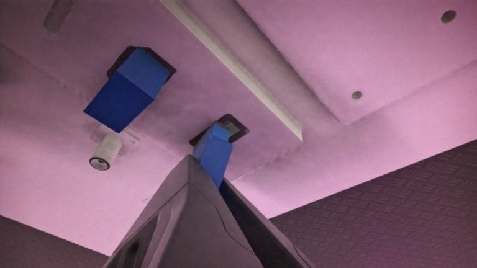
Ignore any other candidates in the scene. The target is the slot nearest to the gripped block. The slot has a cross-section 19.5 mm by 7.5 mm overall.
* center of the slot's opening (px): [217, 137]
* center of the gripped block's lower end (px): [211, 137]
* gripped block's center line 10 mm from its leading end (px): [207, 156]
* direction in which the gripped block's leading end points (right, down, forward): [0.06, -0.68, 0.73]
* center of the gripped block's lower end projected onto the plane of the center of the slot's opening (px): [211, 135]
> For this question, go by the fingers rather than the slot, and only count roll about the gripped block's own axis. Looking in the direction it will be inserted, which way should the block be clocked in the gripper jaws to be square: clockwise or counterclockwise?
Clockwise
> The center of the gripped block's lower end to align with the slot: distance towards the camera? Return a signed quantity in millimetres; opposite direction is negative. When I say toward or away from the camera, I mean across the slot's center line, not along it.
0
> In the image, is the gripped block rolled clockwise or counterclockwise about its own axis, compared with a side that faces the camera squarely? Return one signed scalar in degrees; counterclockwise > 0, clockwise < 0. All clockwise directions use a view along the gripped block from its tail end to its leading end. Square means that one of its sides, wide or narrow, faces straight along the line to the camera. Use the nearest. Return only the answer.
-20
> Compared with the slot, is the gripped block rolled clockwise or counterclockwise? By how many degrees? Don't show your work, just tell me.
15° counterclockwise
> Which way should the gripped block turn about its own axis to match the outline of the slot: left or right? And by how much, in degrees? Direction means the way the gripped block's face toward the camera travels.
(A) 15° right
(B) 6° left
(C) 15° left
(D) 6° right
A
